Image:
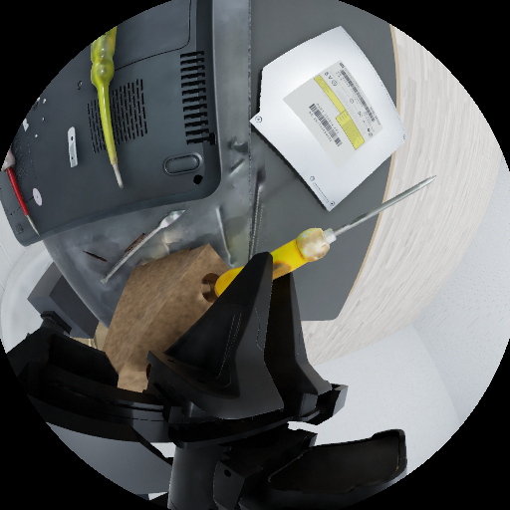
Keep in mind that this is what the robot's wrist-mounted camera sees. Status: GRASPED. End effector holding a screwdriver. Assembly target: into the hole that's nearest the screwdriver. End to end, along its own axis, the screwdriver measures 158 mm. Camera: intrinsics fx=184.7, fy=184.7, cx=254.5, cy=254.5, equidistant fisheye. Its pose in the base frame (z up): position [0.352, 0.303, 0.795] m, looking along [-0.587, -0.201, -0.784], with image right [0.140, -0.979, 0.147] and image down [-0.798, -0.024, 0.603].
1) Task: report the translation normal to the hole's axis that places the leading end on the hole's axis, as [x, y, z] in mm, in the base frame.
[2.5, 1.0, -1.9]

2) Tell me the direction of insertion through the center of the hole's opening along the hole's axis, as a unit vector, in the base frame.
[-0.62, 0.62, -0.48]

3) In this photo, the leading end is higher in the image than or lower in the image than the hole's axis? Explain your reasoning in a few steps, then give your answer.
Leading end at (220, 291), hole at (213, 287)
Gap along the axis ≈ 6.9 mm
Pushed straight in, it lands at (214, 292)
Its miss has a component of 4.2 px toward the bottom of the picture
Scale that way ≈ 1.33 px/mm
Offset = 4.2 / 1.33 = 3.2 mm
Final answer: Lower

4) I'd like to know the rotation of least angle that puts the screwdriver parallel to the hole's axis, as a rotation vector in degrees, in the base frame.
[-10, -13, -3]

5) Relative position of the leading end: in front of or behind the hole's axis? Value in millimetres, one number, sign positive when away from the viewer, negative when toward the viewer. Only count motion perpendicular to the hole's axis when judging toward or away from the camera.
0.8

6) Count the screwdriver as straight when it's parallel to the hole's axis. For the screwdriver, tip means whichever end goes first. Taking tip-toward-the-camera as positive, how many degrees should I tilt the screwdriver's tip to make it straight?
-6 degrees

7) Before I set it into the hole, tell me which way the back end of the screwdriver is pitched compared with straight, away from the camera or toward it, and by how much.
Away from the camera by 6°

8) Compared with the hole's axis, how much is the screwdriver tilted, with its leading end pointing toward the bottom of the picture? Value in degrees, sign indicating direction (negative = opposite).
16

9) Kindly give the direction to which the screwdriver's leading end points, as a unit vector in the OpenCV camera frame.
[-0.77, 0.44, 0.47]
